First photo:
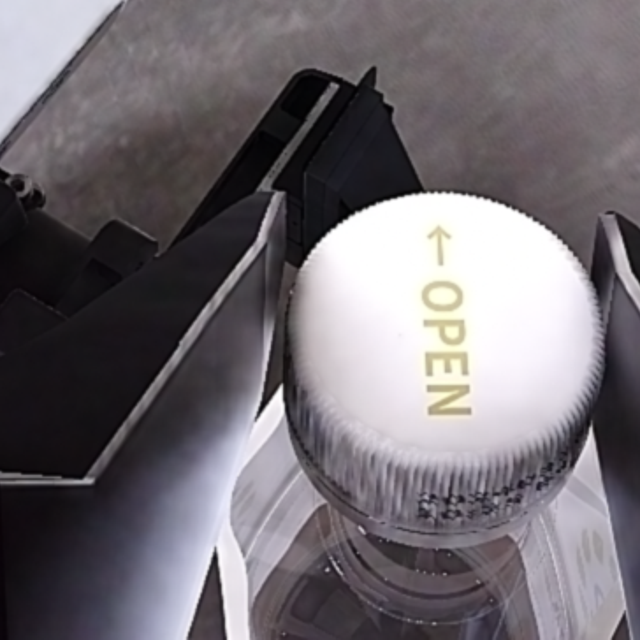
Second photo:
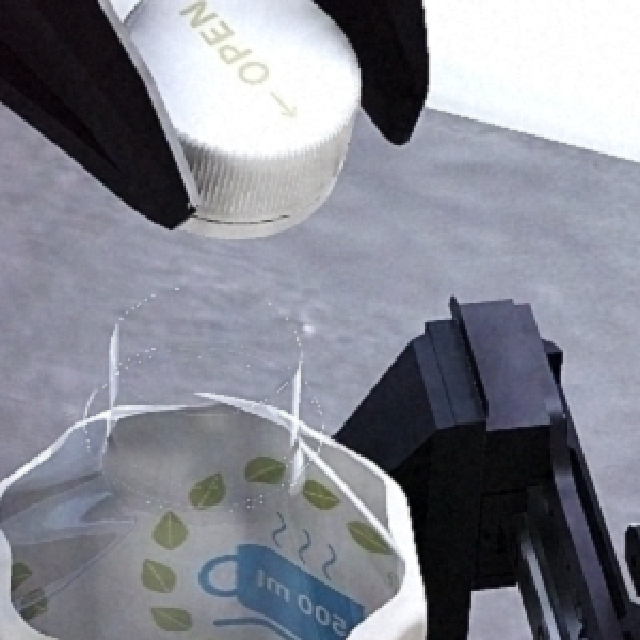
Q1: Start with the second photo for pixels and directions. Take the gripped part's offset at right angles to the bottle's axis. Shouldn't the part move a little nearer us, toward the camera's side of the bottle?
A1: Yes
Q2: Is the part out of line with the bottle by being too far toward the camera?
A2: No
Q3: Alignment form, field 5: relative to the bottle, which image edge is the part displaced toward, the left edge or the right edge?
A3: Right edge
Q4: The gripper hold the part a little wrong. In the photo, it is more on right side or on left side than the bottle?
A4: Right side
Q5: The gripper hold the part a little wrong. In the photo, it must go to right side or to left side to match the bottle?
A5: Left side
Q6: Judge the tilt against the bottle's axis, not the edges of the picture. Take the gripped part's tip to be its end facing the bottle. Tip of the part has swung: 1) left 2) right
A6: 1
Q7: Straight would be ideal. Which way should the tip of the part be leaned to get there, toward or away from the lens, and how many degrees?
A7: Toward the lens, 11.3°
